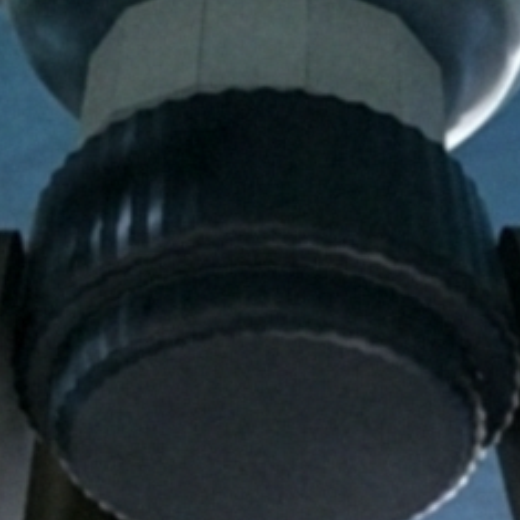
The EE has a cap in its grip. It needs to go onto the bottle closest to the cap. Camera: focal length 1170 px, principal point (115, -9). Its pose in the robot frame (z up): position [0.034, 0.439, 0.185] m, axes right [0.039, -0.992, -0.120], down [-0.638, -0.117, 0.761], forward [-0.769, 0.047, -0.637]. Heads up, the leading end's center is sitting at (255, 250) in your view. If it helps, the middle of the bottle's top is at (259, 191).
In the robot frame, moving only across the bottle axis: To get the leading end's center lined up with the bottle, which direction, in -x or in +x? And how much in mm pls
-x, 2 mm

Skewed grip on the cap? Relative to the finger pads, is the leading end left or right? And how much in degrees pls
0 deg

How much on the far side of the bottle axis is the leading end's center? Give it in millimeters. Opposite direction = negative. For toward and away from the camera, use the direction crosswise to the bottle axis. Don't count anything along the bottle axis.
-2

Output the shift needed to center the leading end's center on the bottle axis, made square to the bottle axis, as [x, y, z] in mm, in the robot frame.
[-1.6, -0.2, 0.0]

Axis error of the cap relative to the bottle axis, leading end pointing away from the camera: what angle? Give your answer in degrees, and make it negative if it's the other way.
+12

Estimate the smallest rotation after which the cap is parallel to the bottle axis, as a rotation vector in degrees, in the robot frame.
[-4, -13, 0]

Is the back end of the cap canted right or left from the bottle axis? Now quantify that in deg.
right, 5 deg

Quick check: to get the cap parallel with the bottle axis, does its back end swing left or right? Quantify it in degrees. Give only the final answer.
left, 5 deg

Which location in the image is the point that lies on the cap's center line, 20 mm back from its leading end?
(267, 451)

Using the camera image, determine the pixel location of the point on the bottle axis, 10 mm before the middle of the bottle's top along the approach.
(254, 287)

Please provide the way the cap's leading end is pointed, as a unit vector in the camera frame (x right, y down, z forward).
[0.05, -0.61, 0.79]

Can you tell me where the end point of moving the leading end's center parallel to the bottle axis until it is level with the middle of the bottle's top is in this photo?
(258, 182)
